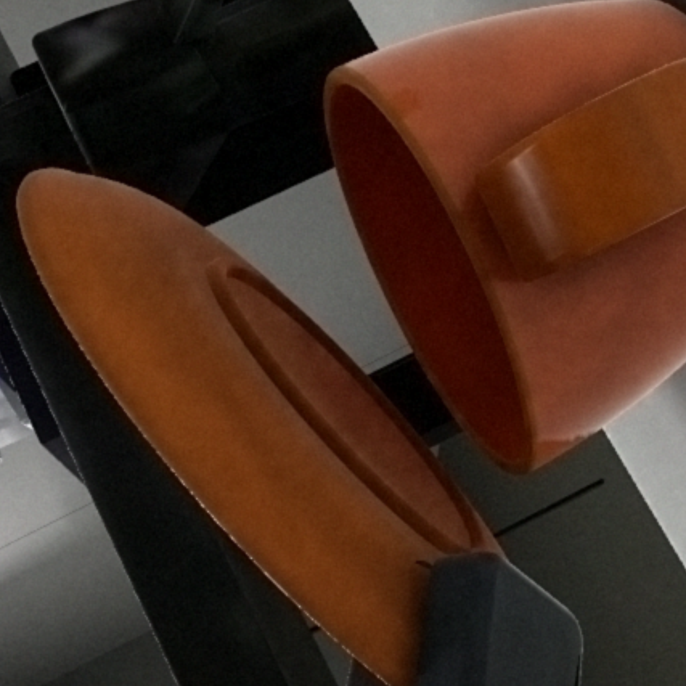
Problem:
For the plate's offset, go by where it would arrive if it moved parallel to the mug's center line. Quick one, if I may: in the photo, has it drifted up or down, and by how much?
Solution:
Down, 11 mm
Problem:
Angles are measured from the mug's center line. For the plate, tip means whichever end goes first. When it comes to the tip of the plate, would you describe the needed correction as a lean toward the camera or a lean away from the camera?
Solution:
Away
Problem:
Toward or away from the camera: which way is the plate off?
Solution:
Toward the camera
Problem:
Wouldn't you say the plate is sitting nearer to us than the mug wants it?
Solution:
Yes
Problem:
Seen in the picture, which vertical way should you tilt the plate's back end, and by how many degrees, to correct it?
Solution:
Up, 16°
